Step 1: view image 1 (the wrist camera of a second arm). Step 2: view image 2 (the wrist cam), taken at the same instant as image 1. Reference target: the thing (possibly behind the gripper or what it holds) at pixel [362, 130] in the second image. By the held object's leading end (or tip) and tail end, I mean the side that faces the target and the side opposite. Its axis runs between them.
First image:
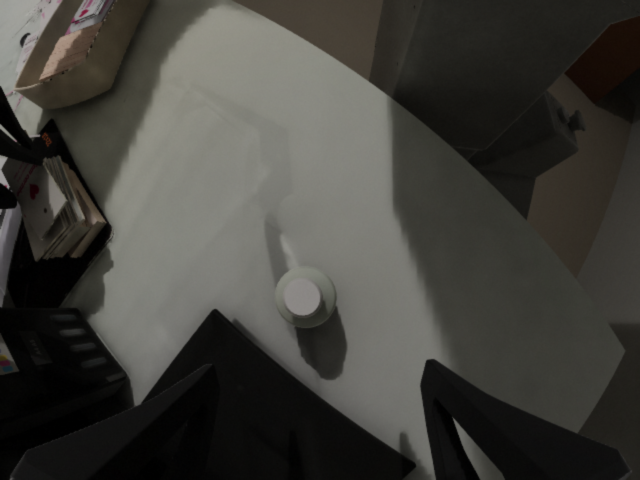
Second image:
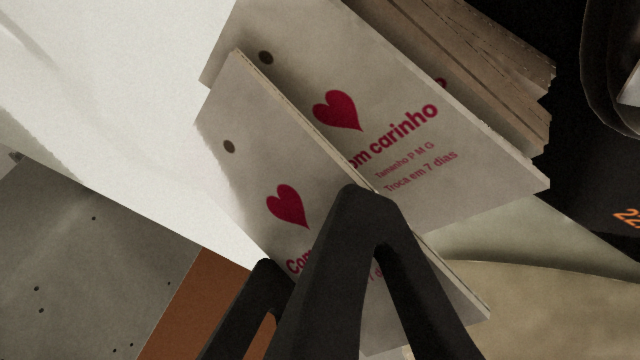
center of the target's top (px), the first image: (37, 207)
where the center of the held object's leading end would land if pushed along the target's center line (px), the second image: (337, 166)
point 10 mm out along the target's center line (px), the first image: (29, 204)
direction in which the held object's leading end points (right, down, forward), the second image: [0.49, -0.49, 0.72]
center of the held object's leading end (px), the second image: (314, 221)
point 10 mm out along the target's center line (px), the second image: (351, 157)

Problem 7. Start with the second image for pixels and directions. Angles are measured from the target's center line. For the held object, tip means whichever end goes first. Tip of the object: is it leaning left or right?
Right.

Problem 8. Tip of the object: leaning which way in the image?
Right
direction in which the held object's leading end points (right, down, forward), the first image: [-0.07, -0.17, 0.98]
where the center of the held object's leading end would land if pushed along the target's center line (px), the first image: (47, 190)

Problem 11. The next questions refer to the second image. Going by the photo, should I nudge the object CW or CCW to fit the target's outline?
Nudge it 3.4° CW.
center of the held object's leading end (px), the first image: (31, 184)
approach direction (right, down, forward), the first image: [0.01, 0.16, 0.99]

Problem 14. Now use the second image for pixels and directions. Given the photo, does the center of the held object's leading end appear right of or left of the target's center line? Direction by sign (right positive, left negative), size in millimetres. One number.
-2.6

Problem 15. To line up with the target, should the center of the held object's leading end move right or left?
right

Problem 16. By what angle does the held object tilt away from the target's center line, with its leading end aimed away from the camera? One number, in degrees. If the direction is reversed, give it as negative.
14.2

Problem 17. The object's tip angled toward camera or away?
away
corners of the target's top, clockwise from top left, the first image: (43, 158), (64, 228), (35, 261), (16, 190)
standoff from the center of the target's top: 21.2 mm

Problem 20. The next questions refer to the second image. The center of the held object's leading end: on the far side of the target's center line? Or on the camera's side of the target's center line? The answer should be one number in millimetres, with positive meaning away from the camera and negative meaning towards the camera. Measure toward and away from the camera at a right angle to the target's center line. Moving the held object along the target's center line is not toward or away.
19.2

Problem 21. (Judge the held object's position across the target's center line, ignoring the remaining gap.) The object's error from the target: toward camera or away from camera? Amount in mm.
Away from camera, 19.2 mm.
